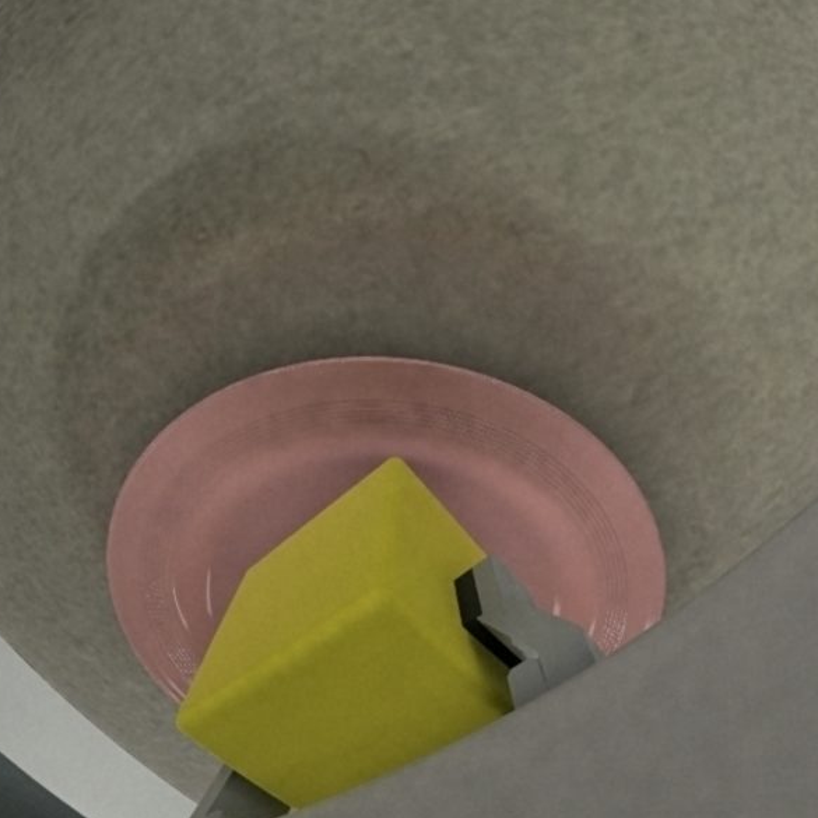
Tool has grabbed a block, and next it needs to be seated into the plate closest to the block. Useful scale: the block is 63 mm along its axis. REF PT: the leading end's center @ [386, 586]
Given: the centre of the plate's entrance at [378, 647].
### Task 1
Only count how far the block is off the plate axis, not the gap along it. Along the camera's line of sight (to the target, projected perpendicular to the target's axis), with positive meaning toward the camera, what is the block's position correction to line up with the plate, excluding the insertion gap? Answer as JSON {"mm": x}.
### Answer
{"mm": -34}

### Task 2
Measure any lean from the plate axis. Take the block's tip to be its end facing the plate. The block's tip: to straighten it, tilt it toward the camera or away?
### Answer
Toward, by 6°.

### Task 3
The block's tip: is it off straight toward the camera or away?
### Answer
Away, by 6°.
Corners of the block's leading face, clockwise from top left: [246, 569], [396, 451], [525, 597], [378, 687]
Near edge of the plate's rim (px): [406, 370]
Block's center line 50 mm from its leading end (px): [374, 713]
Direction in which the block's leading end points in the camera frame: [0.02, -0.36, 0.93]
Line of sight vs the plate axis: 47 degrees
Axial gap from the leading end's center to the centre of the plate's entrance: 7 mm
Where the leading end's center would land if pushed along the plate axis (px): [387, 571]
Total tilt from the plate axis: 6 degrees
